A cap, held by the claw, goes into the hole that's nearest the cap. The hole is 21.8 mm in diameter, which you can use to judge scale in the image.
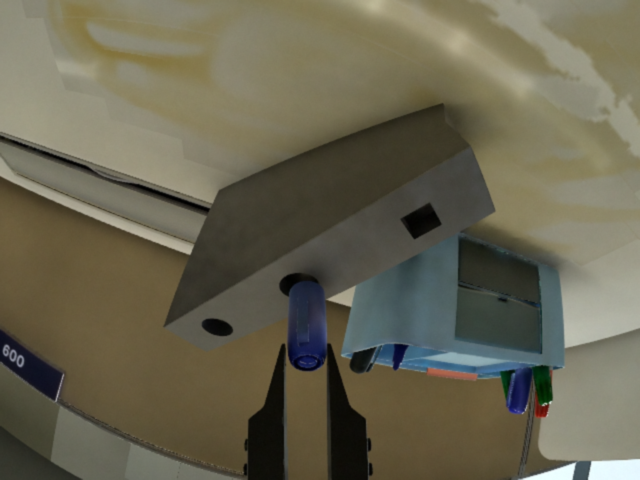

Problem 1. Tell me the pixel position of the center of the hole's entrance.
[299, 286]

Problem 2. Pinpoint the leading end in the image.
[307, 293]

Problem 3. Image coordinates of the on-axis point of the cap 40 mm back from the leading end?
[307, 356]

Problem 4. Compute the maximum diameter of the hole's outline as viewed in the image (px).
41 px

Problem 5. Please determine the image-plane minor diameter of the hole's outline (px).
26 px

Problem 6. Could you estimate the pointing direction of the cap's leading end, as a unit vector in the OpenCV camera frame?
[-0.03, -0.52, 0.86]

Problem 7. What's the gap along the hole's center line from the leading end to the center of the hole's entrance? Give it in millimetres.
6 mm

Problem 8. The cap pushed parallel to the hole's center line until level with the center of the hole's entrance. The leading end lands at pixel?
[307, 284]

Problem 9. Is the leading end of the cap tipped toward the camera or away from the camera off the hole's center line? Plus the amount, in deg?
away, 10 degrees

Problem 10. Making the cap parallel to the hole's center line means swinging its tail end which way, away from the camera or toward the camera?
away

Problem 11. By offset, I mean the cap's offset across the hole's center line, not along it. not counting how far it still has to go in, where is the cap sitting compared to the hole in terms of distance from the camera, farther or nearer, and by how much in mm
nearer, 2 mm

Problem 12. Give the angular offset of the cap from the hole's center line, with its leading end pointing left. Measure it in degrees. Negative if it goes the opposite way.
0
